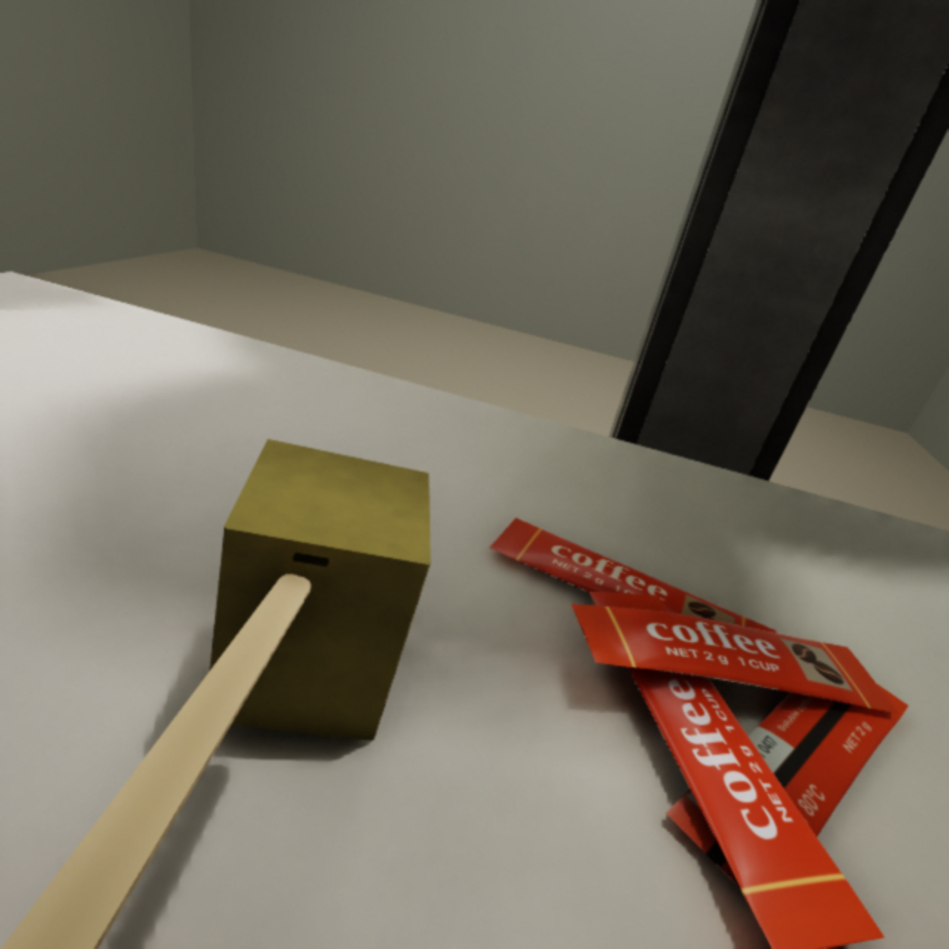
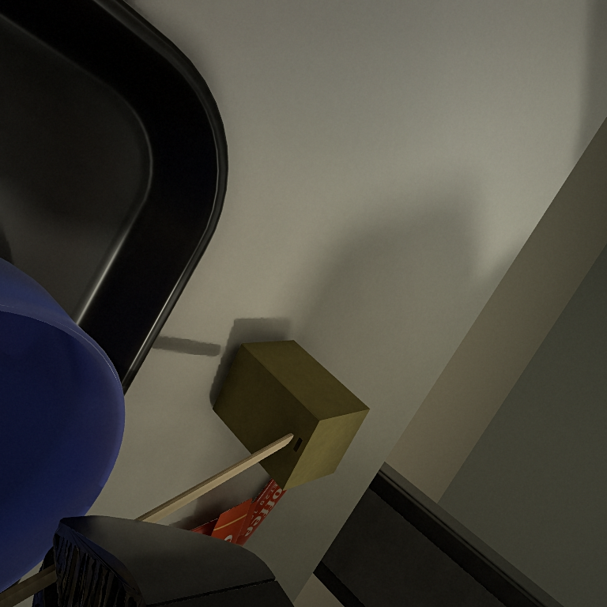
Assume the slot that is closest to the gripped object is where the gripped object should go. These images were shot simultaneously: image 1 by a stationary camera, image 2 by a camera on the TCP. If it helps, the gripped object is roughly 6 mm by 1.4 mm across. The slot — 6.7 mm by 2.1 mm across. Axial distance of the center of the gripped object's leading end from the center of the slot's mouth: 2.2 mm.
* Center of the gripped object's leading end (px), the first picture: [298, 579]
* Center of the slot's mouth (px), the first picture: [310, 559]
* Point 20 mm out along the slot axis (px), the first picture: [290, 639]
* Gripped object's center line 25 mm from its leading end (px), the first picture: [252, 648]
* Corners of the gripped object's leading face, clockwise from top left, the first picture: [286, 571], [312, 580], [310, 586], [284, 578]
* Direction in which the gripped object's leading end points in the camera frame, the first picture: [-0.02, -0.23, 0.97]
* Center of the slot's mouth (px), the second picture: [297, 444]
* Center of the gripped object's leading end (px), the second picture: [290, 437]
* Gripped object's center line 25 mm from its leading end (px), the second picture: [262, 454]
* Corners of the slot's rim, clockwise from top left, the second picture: [299, 436], [302, 440], [296, 452], [292, 449]
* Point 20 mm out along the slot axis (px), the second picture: [263, 454]
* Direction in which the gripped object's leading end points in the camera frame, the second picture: [0.40, -0.02, 0.92]
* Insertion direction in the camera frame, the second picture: [0.65, 0.01, 0.76]
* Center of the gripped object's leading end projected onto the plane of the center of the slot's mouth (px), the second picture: [294, 436]
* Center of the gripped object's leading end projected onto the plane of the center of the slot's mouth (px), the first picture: [300, 571]

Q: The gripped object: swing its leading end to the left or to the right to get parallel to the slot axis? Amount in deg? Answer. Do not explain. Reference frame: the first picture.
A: 8° left

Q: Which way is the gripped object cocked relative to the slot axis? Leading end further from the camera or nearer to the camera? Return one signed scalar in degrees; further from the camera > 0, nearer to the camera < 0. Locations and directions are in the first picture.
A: 15

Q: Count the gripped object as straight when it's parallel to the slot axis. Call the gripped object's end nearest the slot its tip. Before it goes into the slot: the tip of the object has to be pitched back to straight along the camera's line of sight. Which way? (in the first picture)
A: Toward the lens

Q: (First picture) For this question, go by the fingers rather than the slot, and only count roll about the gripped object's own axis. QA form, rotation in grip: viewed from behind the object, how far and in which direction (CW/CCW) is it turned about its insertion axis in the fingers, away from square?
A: 9° CW

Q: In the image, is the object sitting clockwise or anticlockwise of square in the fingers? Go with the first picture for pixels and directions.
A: clockwise

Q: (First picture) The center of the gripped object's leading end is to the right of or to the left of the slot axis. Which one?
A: Left

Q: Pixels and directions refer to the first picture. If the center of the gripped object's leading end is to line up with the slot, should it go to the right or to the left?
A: Right

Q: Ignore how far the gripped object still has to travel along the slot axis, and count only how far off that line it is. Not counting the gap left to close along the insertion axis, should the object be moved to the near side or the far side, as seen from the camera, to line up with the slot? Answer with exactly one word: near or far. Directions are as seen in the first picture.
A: near

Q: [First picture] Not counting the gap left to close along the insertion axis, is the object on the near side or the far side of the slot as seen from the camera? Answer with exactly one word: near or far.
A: far

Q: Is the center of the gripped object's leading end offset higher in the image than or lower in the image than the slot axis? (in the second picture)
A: Higher

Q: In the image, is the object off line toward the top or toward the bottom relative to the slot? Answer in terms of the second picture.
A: Toward the top
